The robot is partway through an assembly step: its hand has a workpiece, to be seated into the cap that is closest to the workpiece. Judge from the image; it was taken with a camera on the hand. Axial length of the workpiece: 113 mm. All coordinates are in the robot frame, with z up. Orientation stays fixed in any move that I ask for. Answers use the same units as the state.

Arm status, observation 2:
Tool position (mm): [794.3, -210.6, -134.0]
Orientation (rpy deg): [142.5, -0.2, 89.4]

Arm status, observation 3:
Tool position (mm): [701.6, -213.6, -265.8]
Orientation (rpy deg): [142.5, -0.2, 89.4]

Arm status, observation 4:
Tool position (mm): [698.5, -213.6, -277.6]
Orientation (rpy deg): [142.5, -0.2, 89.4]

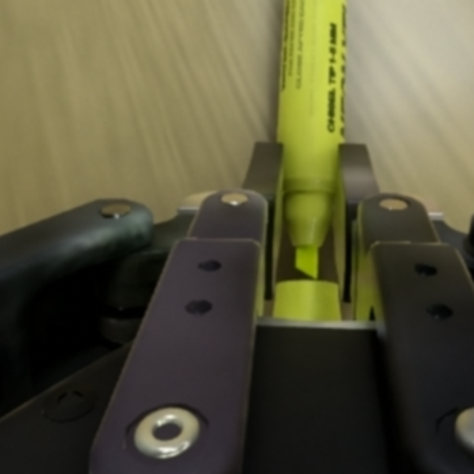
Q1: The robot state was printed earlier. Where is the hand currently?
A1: [698.5, -213.6, -277.6]
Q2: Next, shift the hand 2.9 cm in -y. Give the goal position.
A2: [698.5, -242.6, -277.6]
